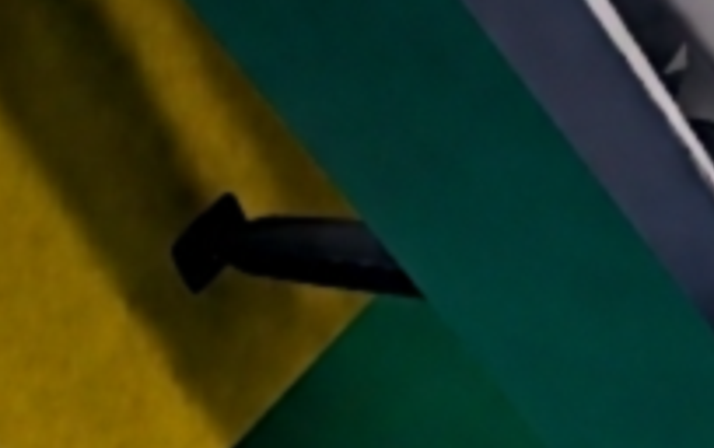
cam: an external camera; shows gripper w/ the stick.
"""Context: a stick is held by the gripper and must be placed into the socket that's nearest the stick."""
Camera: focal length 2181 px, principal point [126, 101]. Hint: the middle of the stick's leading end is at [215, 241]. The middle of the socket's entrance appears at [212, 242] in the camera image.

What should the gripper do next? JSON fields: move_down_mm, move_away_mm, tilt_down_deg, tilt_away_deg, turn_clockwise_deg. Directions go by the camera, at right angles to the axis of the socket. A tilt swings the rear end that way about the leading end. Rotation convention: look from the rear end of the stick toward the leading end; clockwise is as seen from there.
{"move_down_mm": 0.1, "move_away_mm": 0.1, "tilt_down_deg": 2, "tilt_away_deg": -5, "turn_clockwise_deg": 0}
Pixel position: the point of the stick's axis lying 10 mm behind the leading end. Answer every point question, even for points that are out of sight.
[332, 254]
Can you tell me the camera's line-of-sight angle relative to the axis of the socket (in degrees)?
43°
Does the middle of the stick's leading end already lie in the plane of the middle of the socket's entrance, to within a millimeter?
Yes
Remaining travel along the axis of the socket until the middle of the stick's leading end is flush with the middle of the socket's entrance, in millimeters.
0.4 mm
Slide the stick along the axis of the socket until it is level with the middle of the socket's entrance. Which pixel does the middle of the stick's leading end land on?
[211, 240]
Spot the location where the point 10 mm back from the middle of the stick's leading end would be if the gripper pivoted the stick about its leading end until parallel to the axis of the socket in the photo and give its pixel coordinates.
[322, 258]
